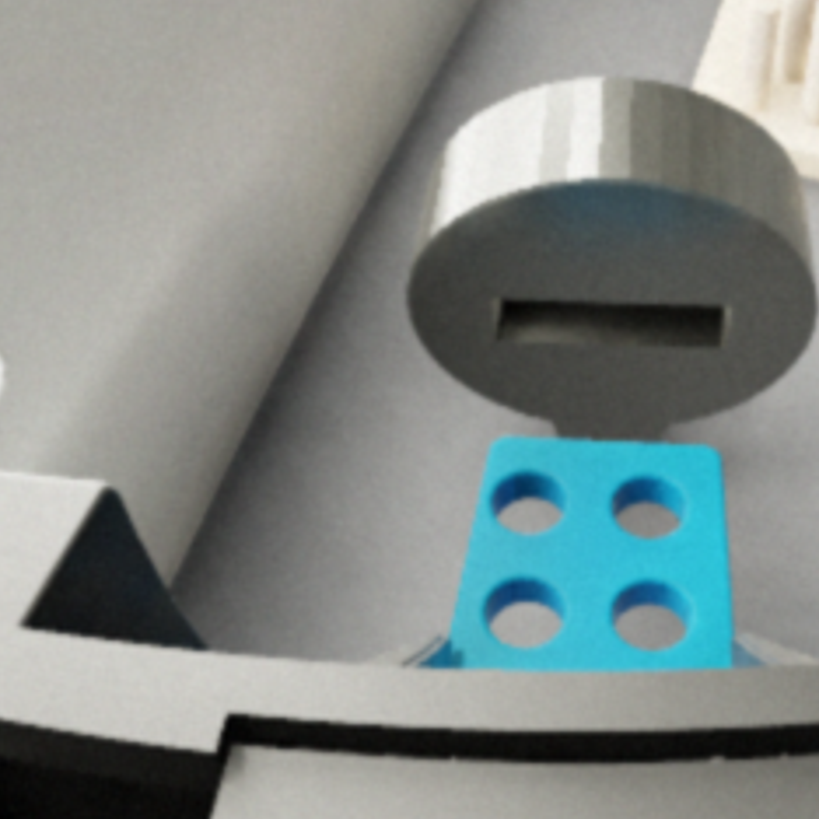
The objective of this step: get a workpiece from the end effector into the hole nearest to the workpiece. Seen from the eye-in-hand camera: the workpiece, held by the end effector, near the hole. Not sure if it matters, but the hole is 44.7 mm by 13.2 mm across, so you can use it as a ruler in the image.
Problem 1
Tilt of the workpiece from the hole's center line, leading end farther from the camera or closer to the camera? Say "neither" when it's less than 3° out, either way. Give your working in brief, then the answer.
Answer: Leading end at (603, 452)
30 mm back along its center line: (596, 608)
If it were straight, that would be at (595, 615)
The difference has a component of 6.3 px closer to the camera
At about 2.3 px/mm, that's 6.3 / 2.3 = 2.7 mm
Its back end leans asin(2.7 / 30) = 5° that way, so its leading end points farther from the camera
Final answer: farther

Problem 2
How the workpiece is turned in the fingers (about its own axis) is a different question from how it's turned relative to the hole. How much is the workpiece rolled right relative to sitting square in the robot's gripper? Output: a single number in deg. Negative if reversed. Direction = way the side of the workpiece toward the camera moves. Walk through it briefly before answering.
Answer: Across its leading end, its midline runs from (495, 448) to (712, 455)
Square in the fingers, that would run from (495, 448) to (712, 455)
So it's rolled about 0°
Final answer: 0

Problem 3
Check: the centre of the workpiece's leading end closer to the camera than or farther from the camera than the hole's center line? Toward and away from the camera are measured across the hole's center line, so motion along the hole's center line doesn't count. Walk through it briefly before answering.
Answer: Leading end at (603, 452), hole at (611, 324)
Gap along the axis ≈ 29.5 mm
Pushed straight in, it lands at (610, 315)
Its miss has a component of 8.5 px closer to the camera
Scale that way ≈ 3.18 px/mm
Offset = 8.5 / 3.18 = 2.7 mm
Final answer: closer

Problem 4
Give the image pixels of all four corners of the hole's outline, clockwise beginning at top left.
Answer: (491, 298), (732, 306), (726, 348), (496, 340)

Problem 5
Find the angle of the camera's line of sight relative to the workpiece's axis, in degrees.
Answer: 55°

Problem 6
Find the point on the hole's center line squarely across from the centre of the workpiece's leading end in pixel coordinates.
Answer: (605, 460)
